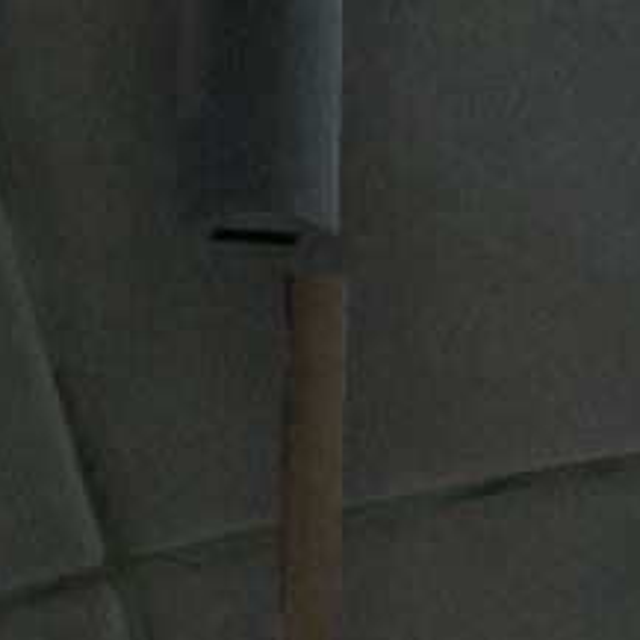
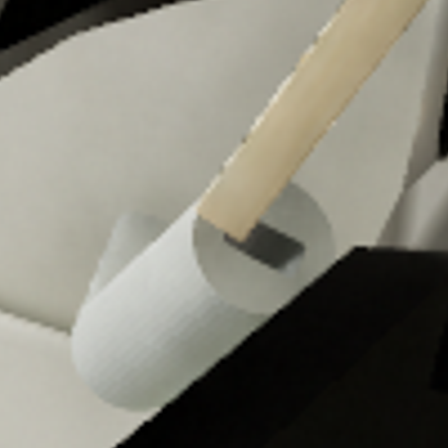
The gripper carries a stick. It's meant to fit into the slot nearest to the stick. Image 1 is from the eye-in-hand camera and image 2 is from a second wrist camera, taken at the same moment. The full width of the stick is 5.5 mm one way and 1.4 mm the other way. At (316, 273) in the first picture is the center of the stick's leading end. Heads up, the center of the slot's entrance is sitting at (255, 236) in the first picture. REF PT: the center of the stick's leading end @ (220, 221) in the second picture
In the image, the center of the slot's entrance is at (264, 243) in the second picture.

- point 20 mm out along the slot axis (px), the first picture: (250, 442)
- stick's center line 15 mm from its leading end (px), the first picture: (312, 432)
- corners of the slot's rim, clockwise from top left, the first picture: (214, 228), (302, 233), (294, 245), (208, 240)
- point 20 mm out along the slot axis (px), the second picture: (332, 188)
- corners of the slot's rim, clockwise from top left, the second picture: (236, 207), (307, 246), (292, 279), (221, 240)
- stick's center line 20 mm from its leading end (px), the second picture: (295, 122)
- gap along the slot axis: 3.8 mm
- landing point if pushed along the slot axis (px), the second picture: (209, 231)
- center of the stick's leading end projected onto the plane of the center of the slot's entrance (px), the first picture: (317, 235)
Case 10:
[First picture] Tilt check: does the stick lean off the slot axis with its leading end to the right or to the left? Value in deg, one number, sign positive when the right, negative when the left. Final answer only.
0
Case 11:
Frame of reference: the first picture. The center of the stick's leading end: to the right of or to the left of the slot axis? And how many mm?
right, 5.6 mm
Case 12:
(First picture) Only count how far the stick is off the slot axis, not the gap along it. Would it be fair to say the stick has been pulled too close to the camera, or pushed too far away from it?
pulled
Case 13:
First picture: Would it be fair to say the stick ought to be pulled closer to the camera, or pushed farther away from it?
pushed
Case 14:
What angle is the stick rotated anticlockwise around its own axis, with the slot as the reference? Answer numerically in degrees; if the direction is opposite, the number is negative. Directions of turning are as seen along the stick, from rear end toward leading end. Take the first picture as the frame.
-6
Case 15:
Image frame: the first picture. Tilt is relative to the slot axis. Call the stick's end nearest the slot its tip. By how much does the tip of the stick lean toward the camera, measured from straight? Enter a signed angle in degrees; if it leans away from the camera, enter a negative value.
12°
